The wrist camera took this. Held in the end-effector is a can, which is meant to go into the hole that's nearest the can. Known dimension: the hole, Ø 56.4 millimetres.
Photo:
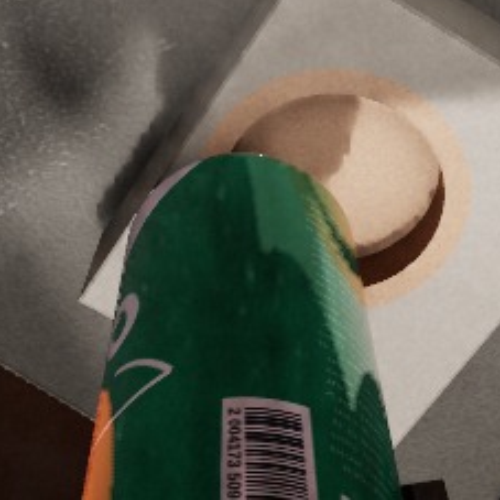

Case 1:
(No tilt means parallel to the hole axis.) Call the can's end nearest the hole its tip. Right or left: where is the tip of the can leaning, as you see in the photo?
left

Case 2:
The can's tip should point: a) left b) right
b

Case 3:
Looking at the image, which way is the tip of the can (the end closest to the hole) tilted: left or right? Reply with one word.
left

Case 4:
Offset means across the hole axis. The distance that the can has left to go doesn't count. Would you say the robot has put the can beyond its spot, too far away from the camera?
Yes

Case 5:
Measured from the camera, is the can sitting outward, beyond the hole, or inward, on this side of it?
Outward

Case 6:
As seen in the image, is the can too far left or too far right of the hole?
Too far left

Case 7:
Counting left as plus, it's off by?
21.6 mm

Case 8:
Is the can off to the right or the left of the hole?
It's off to the left.
